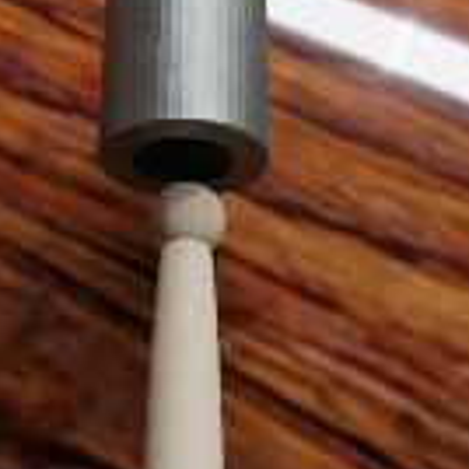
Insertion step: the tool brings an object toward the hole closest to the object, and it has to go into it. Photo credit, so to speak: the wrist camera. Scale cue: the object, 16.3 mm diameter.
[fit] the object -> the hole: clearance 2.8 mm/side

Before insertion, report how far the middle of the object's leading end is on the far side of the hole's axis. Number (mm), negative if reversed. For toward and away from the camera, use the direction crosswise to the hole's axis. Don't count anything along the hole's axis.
+6.9
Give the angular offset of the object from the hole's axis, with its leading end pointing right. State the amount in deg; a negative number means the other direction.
0
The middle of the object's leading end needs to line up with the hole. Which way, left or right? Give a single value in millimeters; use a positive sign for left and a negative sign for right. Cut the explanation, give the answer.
+0.9
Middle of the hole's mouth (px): (183, 162)
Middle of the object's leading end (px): (187, 187)
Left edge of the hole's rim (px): (130, 161)
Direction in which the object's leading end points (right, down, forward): [0.04, -0.88, 0.47]
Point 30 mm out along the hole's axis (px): (180, 299)
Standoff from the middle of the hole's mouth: 2.5 mm
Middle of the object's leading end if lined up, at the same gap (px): (182, 172)
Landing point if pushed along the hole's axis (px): (187, 176)
